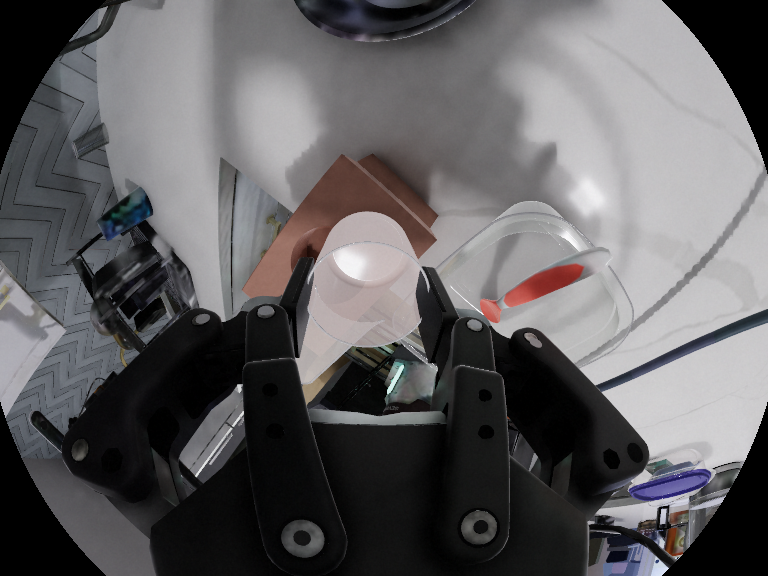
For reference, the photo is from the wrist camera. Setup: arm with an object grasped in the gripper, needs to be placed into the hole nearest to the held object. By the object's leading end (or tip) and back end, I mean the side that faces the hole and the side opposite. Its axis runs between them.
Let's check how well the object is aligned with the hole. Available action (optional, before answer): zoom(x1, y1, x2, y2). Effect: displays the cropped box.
zoom(290, 120, 560, 390)
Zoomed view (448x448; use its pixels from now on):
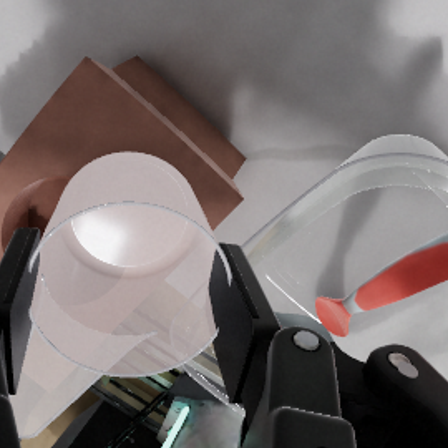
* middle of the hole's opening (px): (63, 243)
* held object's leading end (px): (128, 216)
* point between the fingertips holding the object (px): (126, 265)
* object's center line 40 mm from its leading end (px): (128, 282)
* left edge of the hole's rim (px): (1, 242)
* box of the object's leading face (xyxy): [61, 151, 195, 273]
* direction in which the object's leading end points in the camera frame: [-0.05, -0.52, 0.85]
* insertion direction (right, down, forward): [0.08, -0.35, 0.93]
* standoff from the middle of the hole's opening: 0.6 cm
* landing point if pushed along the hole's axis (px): (130, 212)
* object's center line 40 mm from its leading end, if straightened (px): (105, 253)
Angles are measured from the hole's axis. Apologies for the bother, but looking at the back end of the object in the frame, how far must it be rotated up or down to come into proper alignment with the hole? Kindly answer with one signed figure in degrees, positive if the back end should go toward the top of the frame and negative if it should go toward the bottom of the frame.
+11°
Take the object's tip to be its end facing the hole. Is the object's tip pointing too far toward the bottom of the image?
No
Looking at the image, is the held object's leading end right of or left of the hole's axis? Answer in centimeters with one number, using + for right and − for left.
2.4
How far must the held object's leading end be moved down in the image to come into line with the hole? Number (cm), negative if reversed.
1.1
